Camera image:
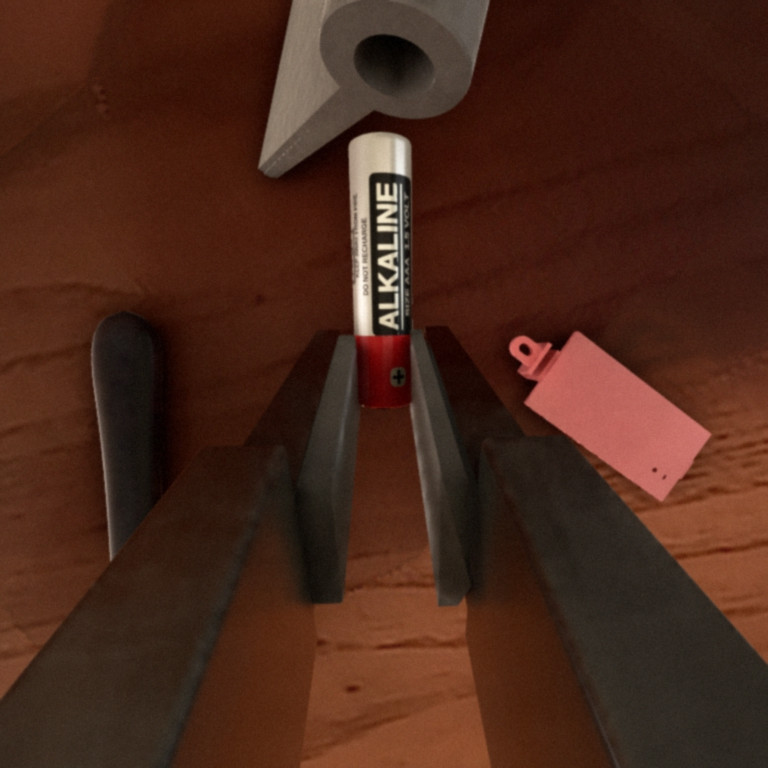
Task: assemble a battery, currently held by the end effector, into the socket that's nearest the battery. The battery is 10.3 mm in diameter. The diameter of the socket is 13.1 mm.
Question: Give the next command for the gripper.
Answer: Swing the battery's back end 15 degrees to the left and 5 degrees nearer to the camera, pivoting on its leading end. Shift the battery 2.6 mm nearer to the camera. Then push it straight in.
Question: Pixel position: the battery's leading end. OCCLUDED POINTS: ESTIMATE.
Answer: (379, 144)
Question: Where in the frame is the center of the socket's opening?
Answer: (394, 69)
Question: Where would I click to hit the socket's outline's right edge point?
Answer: (434, 83)
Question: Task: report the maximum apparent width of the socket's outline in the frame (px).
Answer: 86
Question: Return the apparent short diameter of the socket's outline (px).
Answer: 59
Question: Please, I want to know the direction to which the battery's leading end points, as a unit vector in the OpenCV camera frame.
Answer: [-0.02, -0.99, -0.16]
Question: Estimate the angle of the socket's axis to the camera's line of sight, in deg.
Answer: 56
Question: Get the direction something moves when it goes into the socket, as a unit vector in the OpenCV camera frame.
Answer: [0.22, -0.97, -0.05]
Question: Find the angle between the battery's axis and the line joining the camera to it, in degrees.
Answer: 69
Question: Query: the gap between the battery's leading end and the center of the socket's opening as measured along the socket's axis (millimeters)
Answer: 10.2
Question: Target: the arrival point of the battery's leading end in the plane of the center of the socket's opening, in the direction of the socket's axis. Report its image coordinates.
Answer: (393, 81)
